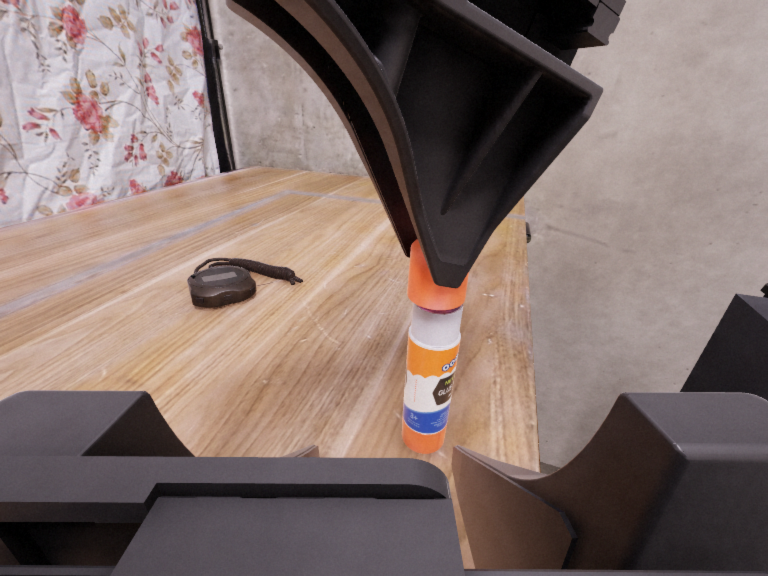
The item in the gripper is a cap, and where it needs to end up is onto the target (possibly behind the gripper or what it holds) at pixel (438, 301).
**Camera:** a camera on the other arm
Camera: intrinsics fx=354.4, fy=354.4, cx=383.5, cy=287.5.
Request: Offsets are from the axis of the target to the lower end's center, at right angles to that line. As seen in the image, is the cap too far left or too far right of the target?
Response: Too far left
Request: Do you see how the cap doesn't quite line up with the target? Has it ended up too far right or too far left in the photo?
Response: It's ended up too far left.
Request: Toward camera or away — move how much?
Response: 6 mm away from the camera.
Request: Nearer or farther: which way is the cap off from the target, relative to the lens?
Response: Nearer
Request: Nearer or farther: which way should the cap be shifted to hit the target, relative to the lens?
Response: Farther
